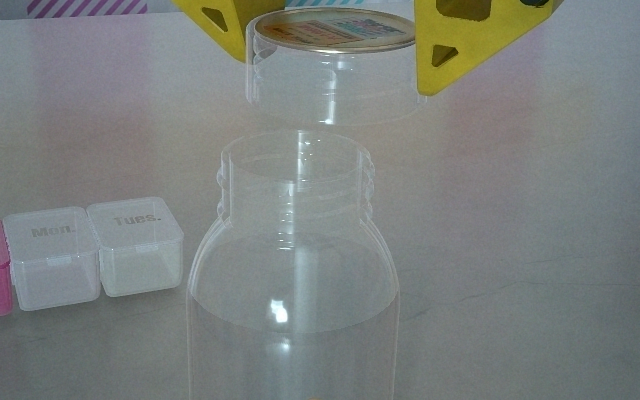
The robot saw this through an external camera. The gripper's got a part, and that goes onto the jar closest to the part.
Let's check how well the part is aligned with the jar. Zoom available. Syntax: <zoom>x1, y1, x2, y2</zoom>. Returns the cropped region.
<zoom>90, 0, 470, 380</zoom>
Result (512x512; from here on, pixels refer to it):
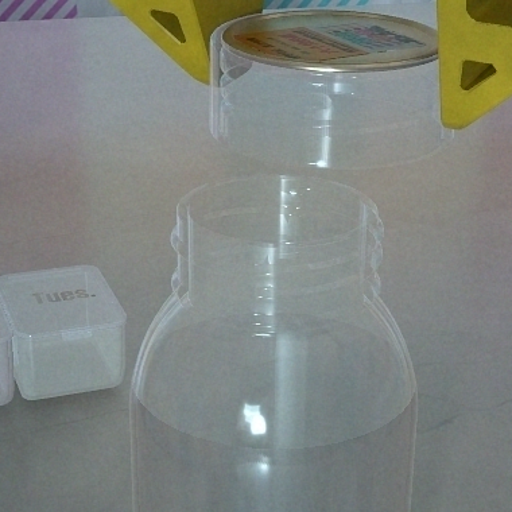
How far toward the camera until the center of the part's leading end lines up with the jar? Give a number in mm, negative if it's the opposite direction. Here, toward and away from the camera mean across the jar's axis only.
-1.4
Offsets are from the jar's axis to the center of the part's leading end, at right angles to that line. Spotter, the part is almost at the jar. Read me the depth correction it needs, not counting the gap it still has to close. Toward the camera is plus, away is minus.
-1.4 mm
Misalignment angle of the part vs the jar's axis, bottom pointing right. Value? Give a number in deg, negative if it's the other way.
0
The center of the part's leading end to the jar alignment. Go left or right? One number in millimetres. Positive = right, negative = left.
-8.3
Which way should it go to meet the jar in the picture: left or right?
Left
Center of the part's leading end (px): (331, 128)
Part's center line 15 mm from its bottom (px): (334, 36)
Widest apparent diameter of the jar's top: 202 px
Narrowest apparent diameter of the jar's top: 73 px
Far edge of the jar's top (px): (280, 173)
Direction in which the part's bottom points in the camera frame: [-0.03, 0.91, 0.41]
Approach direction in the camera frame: [-0.03, 0.91, 0.40]
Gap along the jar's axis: 14.2 mm
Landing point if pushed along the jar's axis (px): (328, 211)
